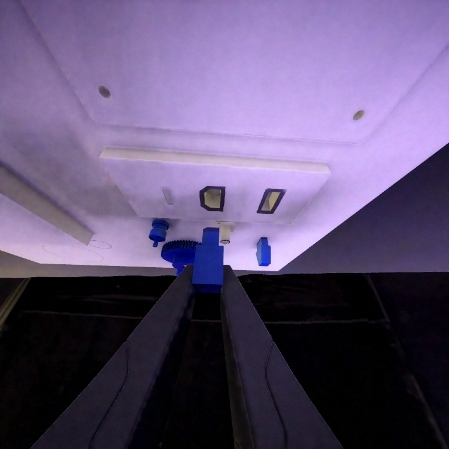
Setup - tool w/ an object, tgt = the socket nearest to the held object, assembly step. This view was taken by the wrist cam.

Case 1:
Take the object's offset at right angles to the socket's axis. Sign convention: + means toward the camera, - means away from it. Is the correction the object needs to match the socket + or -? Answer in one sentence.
The correction is -.
